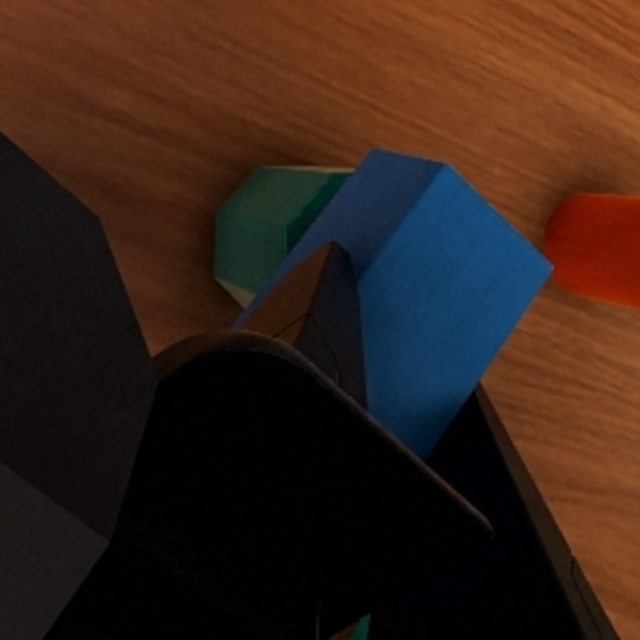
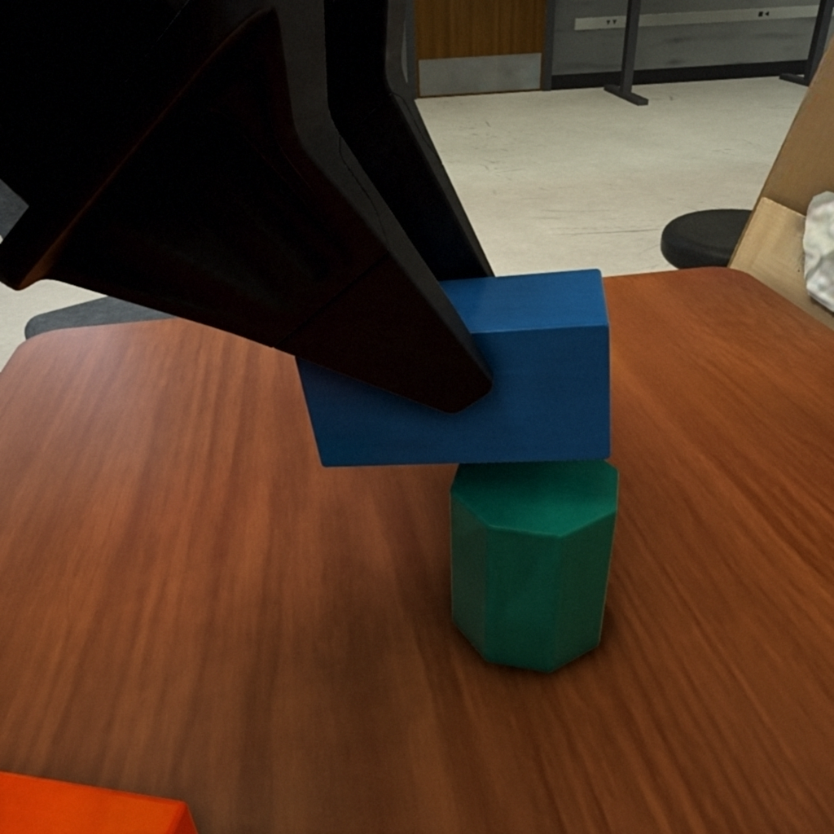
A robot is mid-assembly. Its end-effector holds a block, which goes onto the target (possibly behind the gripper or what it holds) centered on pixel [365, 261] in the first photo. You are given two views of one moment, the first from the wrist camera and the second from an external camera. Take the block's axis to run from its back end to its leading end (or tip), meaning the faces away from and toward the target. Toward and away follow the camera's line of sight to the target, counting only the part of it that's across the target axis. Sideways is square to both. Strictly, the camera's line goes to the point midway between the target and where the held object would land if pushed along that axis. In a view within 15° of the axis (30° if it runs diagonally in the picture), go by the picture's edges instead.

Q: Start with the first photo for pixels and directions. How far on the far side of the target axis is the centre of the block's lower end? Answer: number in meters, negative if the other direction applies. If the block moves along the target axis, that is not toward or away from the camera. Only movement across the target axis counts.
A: -0.0096

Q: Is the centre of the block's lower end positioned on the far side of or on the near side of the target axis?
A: near side

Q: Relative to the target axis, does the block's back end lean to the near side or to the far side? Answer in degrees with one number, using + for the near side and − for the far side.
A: 3

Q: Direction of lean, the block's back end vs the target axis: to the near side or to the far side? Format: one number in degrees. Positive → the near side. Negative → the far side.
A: 3

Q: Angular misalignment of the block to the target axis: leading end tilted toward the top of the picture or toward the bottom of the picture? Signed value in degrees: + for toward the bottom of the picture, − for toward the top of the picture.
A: -5

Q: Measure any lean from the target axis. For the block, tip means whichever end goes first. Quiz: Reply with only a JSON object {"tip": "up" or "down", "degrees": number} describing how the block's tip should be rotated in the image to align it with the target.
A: {"tip": "down", "degrees": 5}
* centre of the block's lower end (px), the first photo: (325, 320)
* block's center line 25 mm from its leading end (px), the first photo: (383, 362)
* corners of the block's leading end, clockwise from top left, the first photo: (372, 146), (468, 237), (275, 508), (157, 419)
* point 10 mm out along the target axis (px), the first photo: (390, 267)
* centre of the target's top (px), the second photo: (535, 479)
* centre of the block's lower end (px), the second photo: (467, 428)
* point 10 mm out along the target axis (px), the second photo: (537, 440)
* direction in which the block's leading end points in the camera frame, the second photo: [0.14, 0.85, 0.50]
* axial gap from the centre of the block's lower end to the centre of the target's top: 0.0091 m
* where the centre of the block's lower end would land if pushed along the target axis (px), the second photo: (467, 462)
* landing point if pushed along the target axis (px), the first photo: (304, 312)

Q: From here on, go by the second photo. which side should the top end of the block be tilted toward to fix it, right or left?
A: right

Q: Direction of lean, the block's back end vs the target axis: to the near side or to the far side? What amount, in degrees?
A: far side, 1°
